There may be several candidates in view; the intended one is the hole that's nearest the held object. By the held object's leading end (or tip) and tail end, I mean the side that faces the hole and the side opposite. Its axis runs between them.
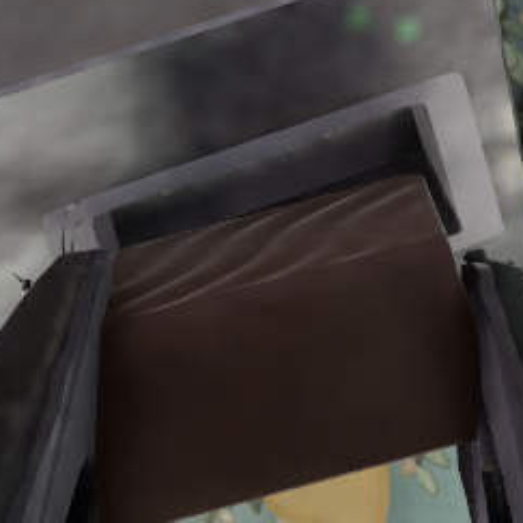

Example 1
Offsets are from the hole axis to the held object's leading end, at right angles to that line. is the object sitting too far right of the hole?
no
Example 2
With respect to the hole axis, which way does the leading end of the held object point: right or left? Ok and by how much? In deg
6° right
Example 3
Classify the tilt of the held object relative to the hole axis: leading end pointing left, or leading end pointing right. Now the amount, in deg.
6° right
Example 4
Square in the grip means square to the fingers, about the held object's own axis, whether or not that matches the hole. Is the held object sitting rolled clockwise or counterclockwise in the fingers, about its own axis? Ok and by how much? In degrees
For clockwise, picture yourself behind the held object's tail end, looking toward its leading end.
16° counterclockwise
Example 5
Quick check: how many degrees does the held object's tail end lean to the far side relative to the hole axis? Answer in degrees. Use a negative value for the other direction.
-29
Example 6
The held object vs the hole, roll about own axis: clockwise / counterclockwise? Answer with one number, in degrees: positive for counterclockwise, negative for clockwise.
-2
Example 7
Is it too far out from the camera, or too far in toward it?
Too far out from the camera, 2 mm.
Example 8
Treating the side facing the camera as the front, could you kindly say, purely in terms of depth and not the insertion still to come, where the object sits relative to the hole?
Behind it
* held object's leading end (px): [286, 281]
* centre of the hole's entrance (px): [281, 226]
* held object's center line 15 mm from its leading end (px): [284, 350]
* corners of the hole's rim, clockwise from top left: [80, 220], [434, 96], [463, 231], [131, 354]
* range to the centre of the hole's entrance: 12.2 cm
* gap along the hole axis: 5 mm
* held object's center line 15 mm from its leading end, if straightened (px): [322, 421]
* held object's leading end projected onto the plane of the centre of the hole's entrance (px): [276, 240]
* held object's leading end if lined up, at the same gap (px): [292, 266]
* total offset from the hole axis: 2 mm
